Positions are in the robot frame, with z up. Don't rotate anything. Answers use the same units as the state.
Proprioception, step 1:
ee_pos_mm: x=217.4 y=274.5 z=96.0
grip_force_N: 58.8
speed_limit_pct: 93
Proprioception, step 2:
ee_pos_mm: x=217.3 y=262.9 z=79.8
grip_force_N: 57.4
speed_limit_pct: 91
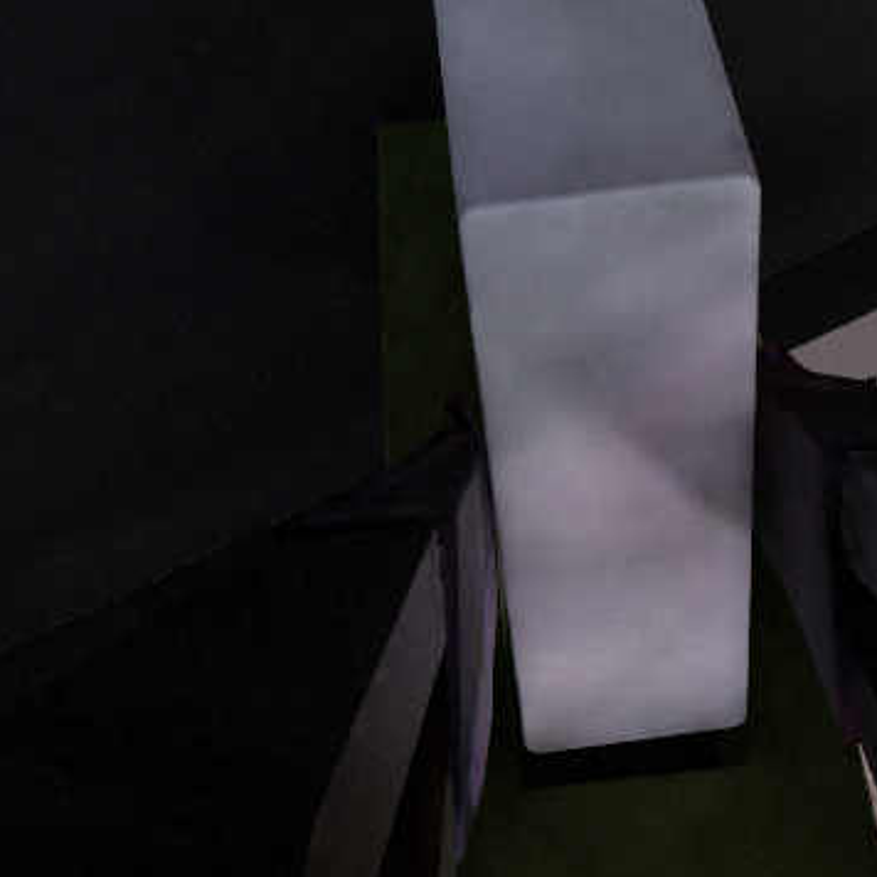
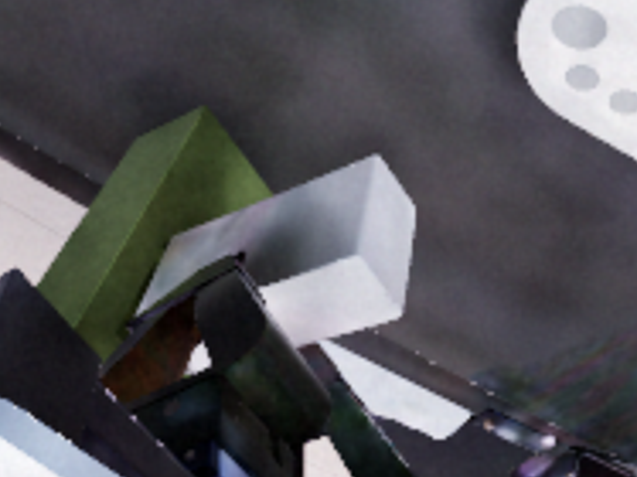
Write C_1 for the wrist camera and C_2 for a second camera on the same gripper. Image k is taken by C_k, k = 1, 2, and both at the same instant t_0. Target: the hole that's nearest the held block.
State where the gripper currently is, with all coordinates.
x=217.3 y=262.9 z=79.8

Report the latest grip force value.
57.4 N

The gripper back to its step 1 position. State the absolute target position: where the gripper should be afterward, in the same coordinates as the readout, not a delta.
x=217.4 y=274.5 z=96.0
